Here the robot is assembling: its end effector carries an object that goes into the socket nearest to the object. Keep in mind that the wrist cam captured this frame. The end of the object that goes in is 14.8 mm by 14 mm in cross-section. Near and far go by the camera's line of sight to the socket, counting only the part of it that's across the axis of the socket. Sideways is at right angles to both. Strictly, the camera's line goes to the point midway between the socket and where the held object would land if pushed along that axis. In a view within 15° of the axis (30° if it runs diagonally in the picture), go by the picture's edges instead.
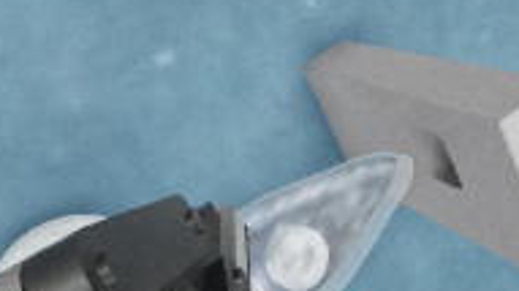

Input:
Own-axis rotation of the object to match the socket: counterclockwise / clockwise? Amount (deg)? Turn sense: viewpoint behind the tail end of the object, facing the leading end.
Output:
3.7 degrees clockwise
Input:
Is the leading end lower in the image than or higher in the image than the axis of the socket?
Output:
higher
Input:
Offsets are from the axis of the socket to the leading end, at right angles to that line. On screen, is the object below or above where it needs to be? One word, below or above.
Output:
above
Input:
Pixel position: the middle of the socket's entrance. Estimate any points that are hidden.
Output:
(435, 157)
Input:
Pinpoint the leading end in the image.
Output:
(402, 157)
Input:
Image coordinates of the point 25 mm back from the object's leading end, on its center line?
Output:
(340, 208)
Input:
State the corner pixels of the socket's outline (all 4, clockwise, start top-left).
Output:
(406, 124), (441, 136), (465, 192), (429, 176)
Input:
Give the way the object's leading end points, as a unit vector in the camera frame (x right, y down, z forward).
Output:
[0.74, -0.51, 0.44]
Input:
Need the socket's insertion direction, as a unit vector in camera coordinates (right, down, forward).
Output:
[0.81, -0.48, 0.35]
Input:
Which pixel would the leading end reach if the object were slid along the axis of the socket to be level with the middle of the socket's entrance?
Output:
(424, 142)
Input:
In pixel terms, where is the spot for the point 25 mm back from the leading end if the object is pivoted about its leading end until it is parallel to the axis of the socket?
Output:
(334, 204)
